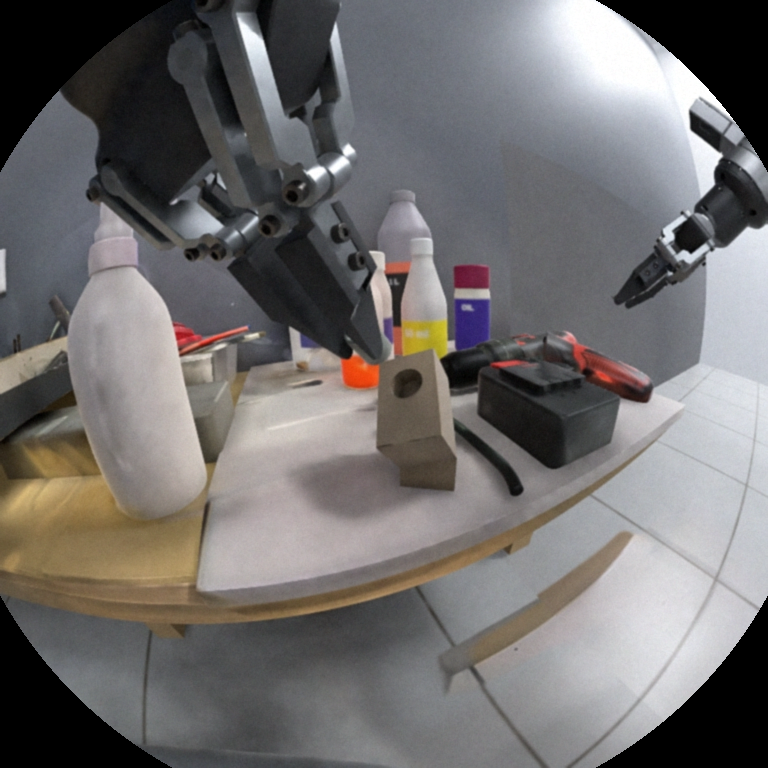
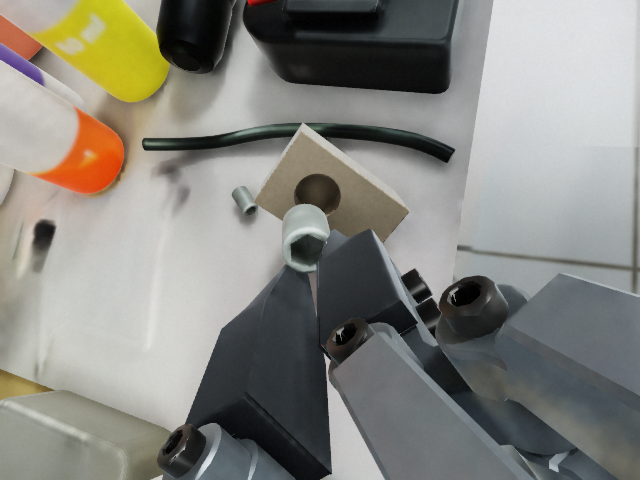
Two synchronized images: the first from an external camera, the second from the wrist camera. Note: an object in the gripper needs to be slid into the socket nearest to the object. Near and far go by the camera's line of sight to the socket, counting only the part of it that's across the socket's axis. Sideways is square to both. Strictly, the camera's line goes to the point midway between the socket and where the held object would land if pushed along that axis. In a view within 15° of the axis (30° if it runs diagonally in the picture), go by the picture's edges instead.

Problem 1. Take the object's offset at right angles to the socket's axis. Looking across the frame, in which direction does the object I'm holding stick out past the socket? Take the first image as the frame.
To the left.
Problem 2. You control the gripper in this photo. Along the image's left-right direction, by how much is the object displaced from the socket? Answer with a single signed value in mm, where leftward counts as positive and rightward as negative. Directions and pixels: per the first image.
+2.6 mm
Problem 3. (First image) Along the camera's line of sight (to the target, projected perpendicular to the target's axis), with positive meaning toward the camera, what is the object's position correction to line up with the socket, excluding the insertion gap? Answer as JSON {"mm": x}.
{"mm": 3.8}
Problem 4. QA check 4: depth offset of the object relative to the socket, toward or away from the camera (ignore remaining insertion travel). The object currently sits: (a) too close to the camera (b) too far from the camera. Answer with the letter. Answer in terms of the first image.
b
